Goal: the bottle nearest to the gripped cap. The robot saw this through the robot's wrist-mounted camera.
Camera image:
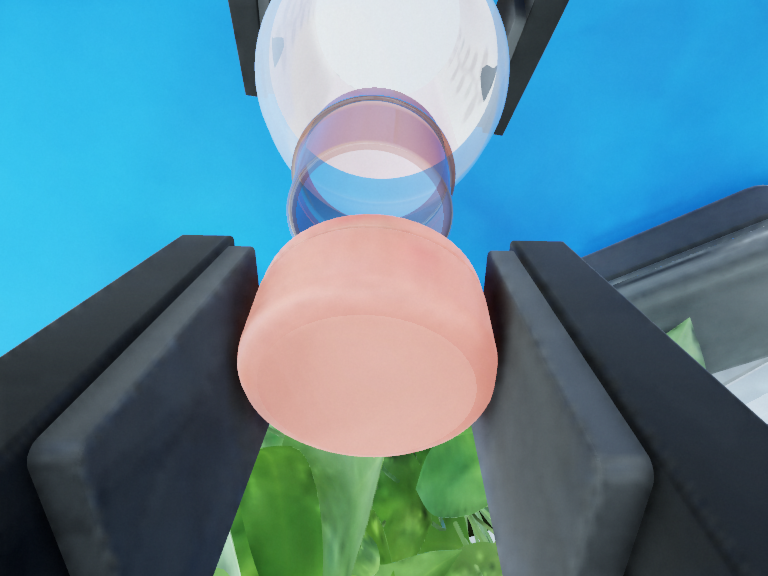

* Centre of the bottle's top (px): [369, 220]
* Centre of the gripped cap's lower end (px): [372, 305]
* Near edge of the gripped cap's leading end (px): [381, 211]
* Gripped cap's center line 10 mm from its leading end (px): [368, 361]
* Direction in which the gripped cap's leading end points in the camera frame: [0.02, -0.64, 0.77]
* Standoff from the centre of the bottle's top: 13.4 mm
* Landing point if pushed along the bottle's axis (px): [376, 251]
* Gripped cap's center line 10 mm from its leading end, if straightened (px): [368, 359]
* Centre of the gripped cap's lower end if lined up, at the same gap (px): [364, 273]
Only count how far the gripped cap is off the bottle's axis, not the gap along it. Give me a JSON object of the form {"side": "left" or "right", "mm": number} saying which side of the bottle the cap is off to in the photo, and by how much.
{"side": "right", "mm": 1.4}
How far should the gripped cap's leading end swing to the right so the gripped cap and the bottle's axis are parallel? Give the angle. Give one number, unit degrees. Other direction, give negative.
0
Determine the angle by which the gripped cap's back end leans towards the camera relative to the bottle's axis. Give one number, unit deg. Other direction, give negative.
-1
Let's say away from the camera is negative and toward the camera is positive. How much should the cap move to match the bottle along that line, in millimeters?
+5.4 mm
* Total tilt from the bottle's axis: 1°
